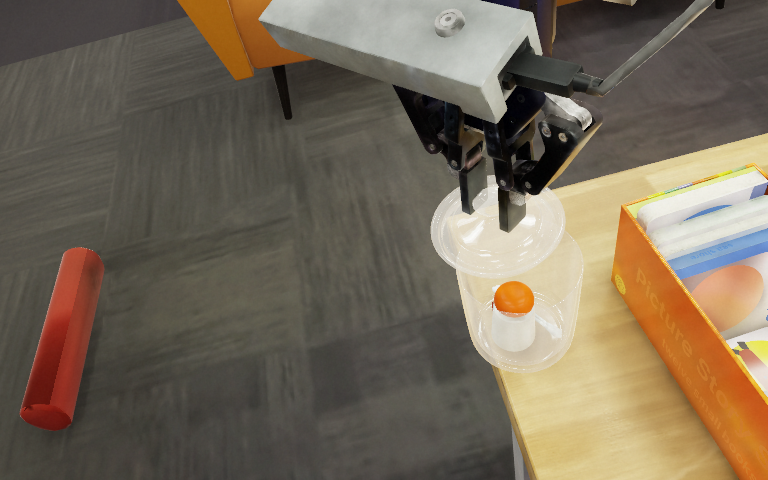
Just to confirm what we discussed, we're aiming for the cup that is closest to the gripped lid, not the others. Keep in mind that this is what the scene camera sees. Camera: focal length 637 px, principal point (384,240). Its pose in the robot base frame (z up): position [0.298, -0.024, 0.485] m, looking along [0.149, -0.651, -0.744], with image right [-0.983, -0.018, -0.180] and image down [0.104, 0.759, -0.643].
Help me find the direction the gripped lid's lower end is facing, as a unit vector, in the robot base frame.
[-0.06, -0.01, -1.00]

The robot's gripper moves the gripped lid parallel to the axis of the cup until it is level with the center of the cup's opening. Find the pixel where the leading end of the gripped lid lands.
(498,245)

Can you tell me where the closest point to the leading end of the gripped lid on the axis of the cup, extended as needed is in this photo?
(517,248)

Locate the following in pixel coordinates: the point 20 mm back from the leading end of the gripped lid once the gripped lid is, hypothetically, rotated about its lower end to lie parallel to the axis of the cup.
(496,213)

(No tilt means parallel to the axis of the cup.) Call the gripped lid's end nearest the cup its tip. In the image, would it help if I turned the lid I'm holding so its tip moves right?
No

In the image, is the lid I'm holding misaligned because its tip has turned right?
Yes

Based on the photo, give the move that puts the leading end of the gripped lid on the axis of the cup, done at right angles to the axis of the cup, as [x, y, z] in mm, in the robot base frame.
[-12.1, 17.0, 0.0]

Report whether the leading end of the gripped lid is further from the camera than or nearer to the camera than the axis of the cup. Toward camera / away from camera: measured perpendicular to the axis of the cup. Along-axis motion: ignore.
Further

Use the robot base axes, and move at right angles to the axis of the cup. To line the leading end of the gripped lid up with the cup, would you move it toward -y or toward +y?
+y

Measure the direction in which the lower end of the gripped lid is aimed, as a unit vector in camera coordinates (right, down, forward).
[0.24, 0.63, 0.74]

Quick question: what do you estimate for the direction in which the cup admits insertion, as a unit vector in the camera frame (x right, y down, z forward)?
[0.18, 0.64, 0.74]

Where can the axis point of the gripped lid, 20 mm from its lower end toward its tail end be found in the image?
(494,213)

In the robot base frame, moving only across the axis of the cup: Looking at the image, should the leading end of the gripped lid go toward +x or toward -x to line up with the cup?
-x

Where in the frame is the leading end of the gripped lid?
(497,231)

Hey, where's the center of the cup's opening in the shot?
(518,262)
